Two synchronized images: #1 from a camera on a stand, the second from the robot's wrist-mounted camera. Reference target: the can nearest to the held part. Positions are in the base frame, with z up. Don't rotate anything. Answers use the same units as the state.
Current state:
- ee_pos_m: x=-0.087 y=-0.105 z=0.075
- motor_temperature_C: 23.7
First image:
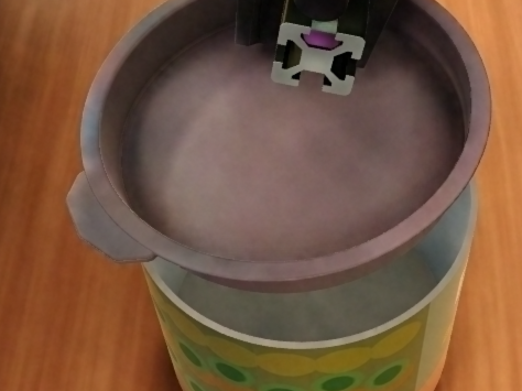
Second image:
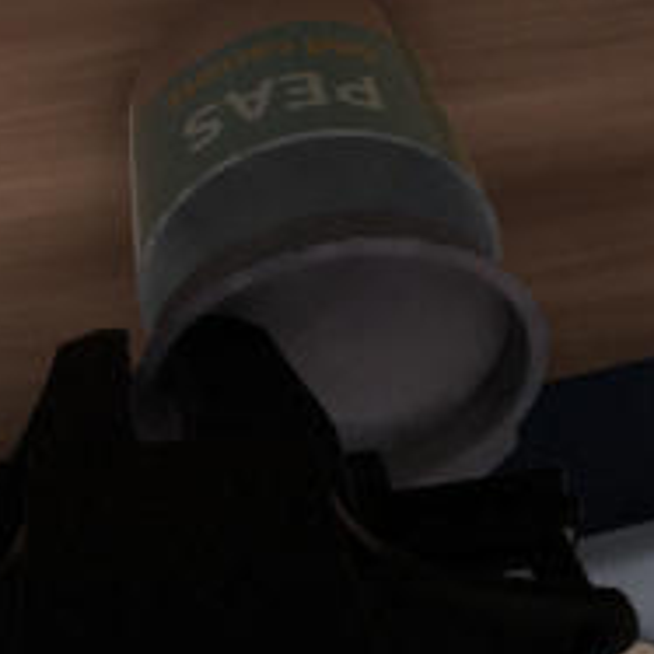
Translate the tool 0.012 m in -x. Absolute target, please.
x=-0.099 y=-0.105 z=0.075

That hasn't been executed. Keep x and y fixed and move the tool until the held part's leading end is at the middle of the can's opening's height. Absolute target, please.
x=-0.087 y=-0.105 z=0.061
